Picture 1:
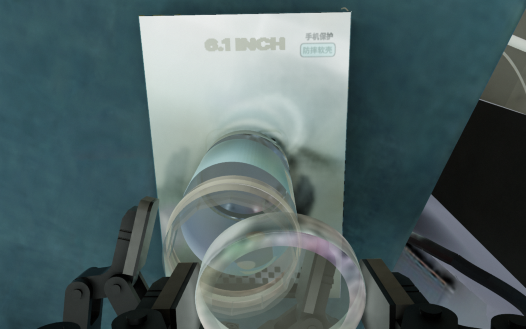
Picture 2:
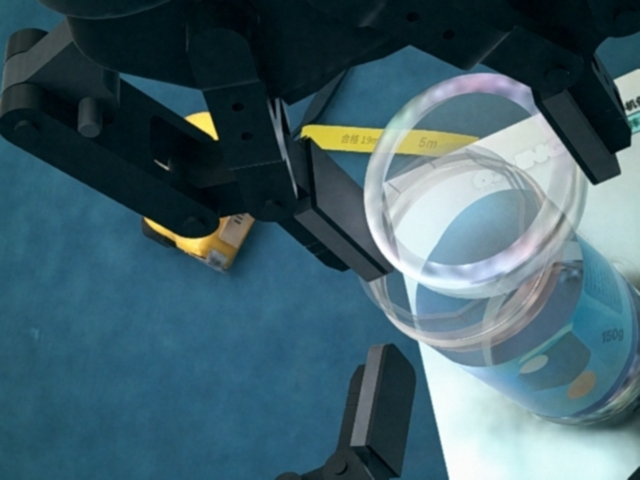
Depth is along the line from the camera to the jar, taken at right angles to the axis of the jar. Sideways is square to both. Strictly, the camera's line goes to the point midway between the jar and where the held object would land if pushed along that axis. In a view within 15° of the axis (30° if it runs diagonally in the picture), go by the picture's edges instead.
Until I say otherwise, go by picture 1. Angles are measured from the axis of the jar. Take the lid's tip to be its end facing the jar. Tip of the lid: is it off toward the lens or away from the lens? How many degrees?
Toward the lens, 5°
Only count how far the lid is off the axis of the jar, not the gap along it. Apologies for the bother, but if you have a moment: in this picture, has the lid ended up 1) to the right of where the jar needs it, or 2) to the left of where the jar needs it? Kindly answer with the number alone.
1
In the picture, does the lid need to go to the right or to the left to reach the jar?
It needs to go to the left.
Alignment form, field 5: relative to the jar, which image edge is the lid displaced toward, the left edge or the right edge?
Right edge
